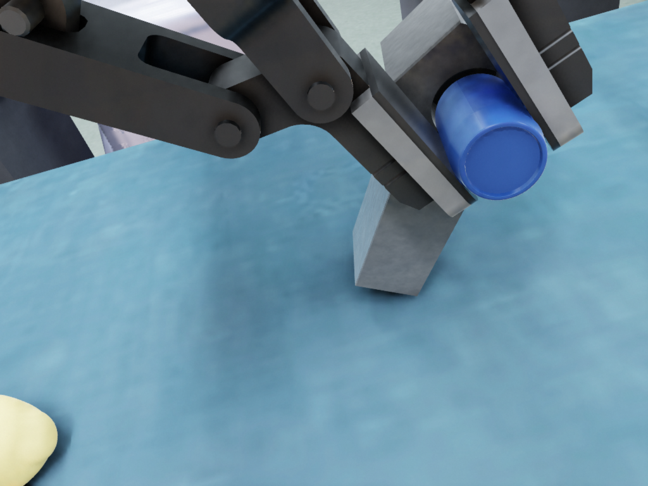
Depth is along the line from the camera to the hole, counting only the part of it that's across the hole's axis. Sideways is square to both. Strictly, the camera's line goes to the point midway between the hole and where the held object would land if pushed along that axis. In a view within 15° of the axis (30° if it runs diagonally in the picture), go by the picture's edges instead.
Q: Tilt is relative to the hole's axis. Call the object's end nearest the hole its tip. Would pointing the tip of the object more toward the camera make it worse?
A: No
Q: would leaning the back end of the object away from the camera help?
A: yes
